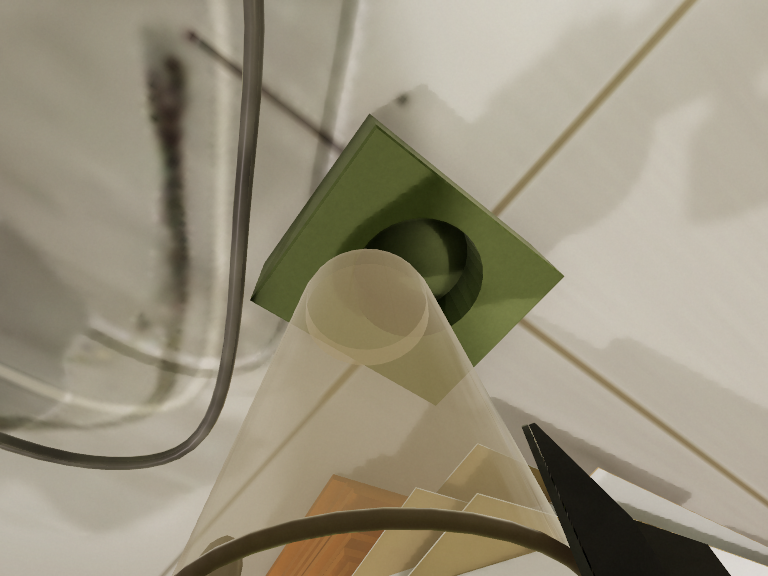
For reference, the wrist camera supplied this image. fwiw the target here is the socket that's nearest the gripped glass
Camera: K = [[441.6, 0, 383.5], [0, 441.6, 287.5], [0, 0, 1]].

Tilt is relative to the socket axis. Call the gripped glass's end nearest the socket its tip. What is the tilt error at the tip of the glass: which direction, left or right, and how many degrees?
Right, 3°

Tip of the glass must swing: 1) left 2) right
1

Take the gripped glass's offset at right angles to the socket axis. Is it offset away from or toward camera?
Toward

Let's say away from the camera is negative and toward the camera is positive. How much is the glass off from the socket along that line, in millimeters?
+4.3 mm

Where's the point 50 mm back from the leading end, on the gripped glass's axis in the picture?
(371, 421)

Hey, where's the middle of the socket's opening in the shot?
(418, 281)

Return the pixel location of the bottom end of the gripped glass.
(367, 302)

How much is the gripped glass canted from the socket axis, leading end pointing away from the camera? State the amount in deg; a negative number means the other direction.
-4

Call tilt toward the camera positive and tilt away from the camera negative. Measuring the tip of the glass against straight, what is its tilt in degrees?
+4°

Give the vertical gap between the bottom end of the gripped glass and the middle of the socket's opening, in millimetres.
14.5 mm

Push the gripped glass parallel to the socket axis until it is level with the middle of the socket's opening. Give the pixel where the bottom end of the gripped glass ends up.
(364, 283)

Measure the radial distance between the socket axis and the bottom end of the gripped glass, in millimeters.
19.2 mm
